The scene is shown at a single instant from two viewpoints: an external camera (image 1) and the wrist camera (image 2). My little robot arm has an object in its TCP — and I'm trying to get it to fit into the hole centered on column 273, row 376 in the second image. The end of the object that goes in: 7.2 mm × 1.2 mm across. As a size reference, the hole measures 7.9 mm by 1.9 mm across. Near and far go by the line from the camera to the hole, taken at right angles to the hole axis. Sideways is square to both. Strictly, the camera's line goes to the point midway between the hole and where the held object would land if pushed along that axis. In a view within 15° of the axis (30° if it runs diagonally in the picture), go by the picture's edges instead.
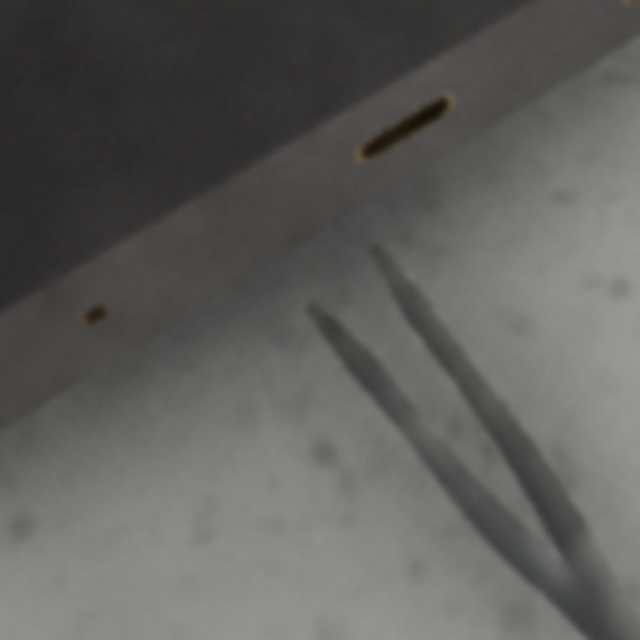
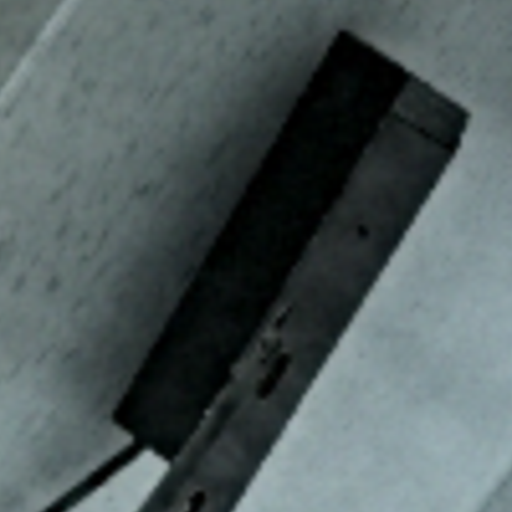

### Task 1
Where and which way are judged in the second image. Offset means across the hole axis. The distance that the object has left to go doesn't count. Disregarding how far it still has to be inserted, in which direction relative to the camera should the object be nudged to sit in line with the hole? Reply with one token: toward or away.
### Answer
away

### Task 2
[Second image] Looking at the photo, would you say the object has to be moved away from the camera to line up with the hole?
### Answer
Yes

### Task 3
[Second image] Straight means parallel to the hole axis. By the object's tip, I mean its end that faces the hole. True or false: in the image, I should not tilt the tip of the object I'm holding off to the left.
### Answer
False

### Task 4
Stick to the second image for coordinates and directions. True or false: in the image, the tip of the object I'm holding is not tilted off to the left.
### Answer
True

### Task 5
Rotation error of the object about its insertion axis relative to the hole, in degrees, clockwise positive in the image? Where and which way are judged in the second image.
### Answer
-17

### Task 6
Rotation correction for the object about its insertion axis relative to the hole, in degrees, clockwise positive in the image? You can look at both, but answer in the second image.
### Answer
+17
